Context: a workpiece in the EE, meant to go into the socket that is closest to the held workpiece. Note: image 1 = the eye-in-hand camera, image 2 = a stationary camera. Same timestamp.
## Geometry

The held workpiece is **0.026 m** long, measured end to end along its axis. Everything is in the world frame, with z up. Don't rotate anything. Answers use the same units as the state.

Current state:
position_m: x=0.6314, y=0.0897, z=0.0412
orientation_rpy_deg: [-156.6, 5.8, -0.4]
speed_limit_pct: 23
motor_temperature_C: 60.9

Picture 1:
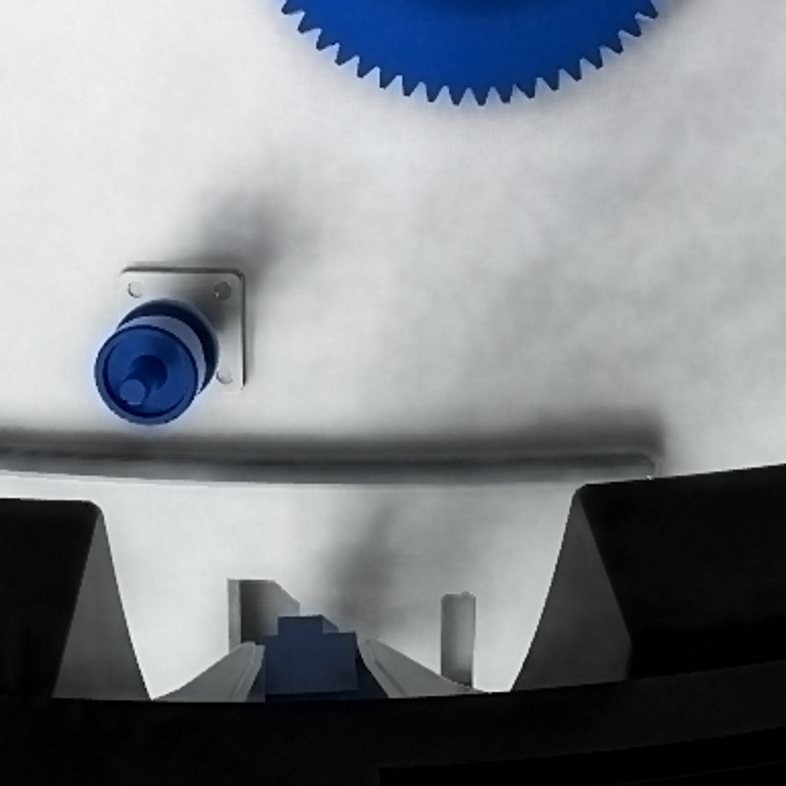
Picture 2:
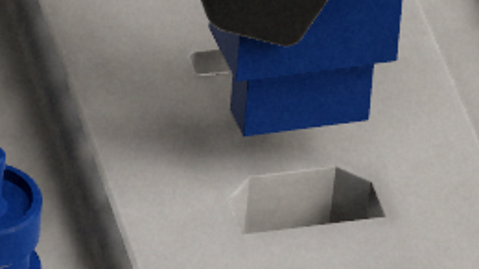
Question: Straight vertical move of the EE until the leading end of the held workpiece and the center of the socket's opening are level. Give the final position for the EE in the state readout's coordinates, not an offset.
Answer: x=0.6314, y=0.0897, z=0.0328
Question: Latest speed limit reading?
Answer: 23%
